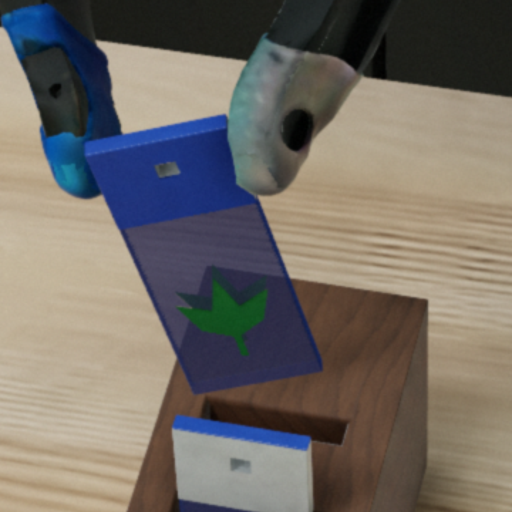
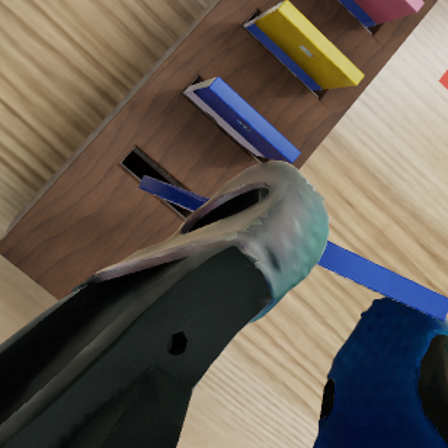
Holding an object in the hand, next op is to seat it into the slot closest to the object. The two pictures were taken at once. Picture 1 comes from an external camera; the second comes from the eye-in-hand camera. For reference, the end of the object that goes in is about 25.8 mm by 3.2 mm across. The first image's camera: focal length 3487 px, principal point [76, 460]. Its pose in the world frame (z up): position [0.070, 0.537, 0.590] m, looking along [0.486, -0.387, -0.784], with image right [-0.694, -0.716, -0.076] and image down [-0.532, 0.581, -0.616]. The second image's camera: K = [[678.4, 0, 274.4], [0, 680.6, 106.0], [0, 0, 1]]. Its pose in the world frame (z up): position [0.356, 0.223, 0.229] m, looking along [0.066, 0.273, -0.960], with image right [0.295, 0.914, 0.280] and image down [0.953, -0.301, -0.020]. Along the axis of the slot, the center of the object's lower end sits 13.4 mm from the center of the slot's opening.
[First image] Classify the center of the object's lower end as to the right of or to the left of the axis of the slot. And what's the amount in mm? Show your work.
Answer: Leading end at [257, 377], slot at [274, 420]
Gap along the axis ≈ 13.4 mm
Pushed straight in, it lands at [260, 420]
Its miss has a component of 14.8 px left
Scale that way ≈ 5.09 px/mm
Offset = 14.8 / 5.09 = 2.9 mm
So: 2.9 mm left
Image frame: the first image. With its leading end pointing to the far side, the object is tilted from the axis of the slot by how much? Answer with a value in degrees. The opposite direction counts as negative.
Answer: 3
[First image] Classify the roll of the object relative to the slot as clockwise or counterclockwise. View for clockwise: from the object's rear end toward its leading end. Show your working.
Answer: Across its leading end, its midline runs from [193, 389] to [322, 365]
Matched to the slot, that would run from [195, 374] to [321, 380]
So it's rolled about 16° counterclockwise
So: counterclockwise
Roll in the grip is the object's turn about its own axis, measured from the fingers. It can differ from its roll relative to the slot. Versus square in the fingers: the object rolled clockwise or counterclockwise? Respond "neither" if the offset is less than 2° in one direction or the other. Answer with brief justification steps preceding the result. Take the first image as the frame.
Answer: Across its leading end, its midline runs from [193, 389] to [322, 365]
Square in the fingers, that would run from [194, 375] to [321, 379]
So it's rolled about 15° counterclockwise
So: counterclockwise
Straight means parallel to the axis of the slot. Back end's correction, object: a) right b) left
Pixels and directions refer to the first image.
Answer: a
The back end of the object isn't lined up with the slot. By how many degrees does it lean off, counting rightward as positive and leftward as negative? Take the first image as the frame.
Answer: -12°
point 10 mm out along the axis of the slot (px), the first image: [273, 388]
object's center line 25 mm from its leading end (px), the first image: [225, 302]
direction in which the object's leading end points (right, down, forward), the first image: [0.28, 0.55, 0.79]
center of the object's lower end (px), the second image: [188, 202]
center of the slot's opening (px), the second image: [169, 191]
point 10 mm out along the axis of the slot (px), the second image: [175, 195]
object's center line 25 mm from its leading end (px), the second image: [232, 220]
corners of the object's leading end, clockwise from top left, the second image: [143, 174], [234, 216], [229, 228], [137, 187]
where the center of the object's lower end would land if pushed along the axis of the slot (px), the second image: [179, 196]
